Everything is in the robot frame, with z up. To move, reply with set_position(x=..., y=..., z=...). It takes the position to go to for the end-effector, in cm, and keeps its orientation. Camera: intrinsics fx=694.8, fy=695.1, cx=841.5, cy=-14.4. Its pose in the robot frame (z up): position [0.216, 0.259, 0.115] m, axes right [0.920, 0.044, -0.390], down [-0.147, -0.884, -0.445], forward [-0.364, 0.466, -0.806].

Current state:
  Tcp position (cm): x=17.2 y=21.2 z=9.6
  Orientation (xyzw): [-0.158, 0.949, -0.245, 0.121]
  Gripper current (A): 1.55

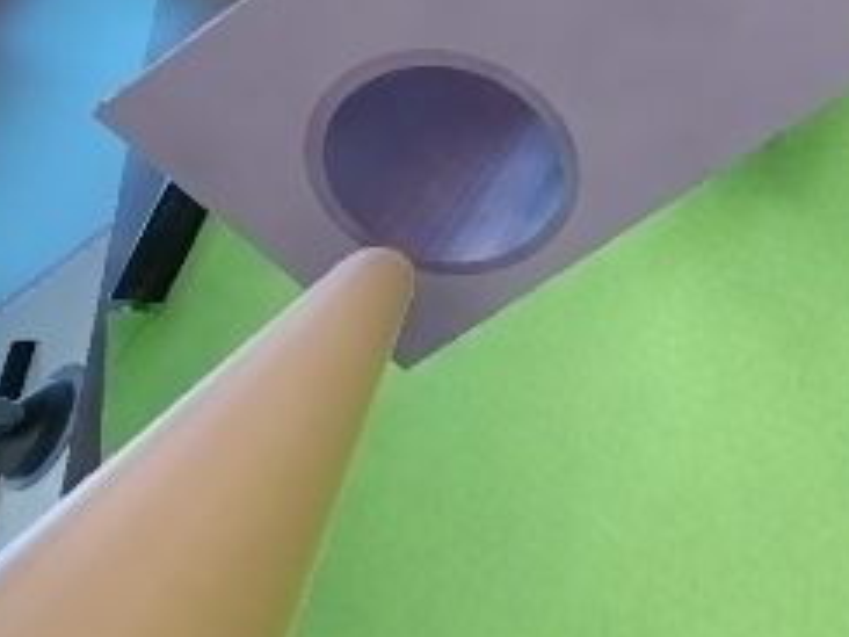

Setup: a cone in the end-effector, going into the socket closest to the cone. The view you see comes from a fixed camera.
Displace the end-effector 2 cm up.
set_position(x=17.2, y=21.2, z=11.6)
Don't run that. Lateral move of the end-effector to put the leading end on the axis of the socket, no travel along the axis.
set_position(x=17.3, y=21.4, z=9.7)
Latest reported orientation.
[-0.158, 0.949, -0.245, 0.121]
